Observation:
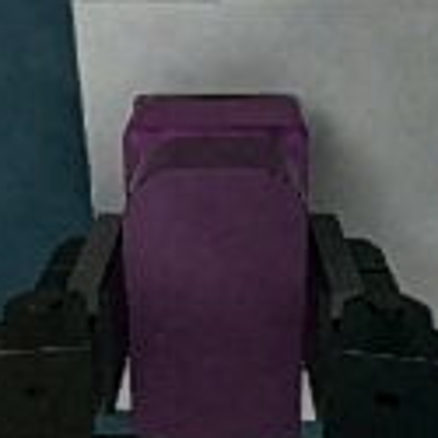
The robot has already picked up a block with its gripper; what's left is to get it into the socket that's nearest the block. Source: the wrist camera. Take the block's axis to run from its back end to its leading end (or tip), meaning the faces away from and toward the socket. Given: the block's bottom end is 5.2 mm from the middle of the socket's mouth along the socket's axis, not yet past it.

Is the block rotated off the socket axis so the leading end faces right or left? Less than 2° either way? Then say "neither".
Left
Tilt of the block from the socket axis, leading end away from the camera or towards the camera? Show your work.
Leading end at (216, 252)
30 mm back along its center line: (215, 324)
If it were straight, that would be at (201, 342)
The difference has a component of 19.7 px towards the camera
At about 4.81 px/mm, that's 19.7 / 4.81 = 4.1 mm
Its back end leans asin(4.1 / 30) = 8° that way, so its leading end points away from the camera
Answer: Away
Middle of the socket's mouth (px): (219, 239)
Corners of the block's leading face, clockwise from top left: (133, 100), (299, 98), (290, 388), (143, 385)
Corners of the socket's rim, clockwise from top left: (131, 93), (301, 93), (295, 366), (151, 358)
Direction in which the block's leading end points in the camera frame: [0.08, -0.33, 0.94]
